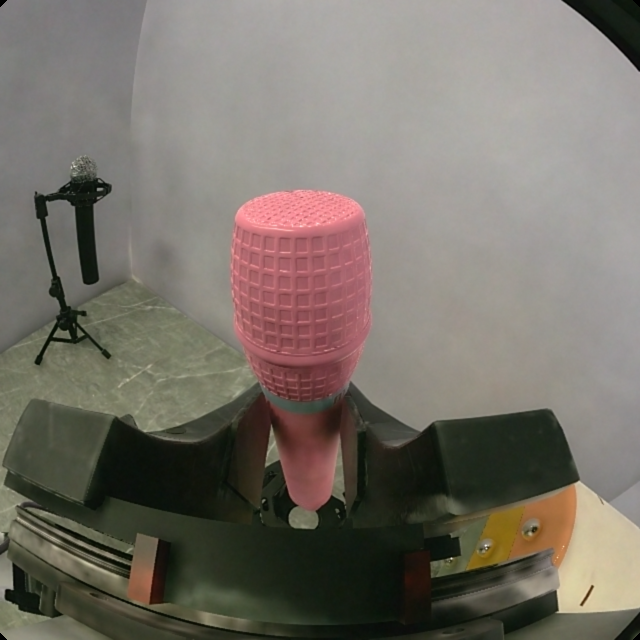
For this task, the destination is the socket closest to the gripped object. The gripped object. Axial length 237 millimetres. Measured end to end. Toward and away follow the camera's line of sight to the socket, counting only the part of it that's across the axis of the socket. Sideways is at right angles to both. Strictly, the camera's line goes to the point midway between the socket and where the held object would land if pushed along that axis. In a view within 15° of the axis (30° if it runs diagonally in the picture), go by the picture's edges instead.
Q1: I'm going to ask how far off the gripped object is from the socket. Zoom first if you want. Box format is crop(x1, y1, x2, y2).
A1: crop(260, 460, 360, 560)
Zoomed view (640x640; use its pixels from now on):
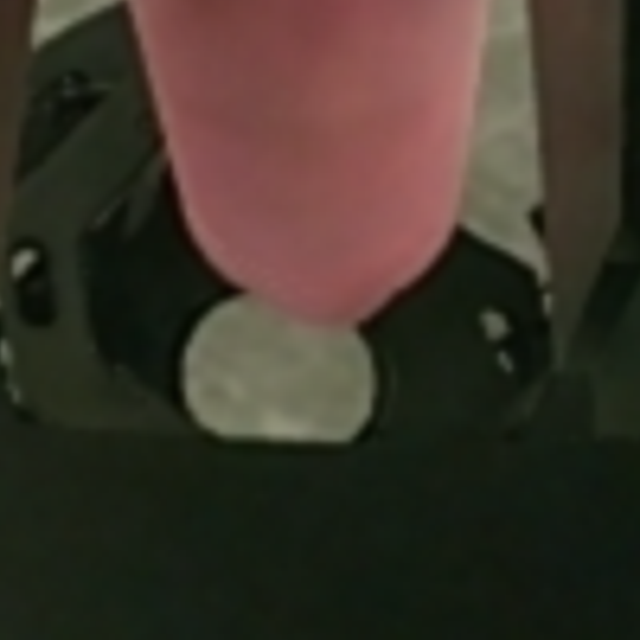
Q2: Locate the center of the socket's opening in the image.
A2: (281, 371)
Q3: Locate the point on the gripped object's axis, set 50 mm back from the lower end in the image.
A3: (319, 144)
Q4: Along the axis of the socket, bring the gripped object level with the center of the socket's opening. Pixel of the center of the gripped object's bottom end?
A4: (289, 327)
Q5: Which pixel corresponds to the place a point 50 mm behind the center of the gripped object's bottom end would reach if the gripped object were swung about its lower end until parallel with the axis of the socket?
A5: (413, 145)
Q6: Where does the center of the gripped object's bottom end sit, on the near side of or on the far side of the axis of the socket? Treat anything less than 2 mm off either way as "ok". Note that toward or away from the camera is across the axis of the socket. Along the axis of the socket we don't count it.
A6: far side
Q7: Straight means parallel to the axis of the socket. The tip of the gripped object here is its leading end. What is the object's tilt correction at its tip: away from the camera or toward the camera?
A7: The tip needs 7° toward the camera.
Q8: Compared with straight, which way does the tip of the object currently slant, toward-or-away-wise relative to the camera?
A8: Away from the camera
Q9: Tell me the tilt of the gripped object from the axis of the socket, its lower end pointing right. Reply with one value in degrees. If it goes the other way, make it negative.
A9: +10
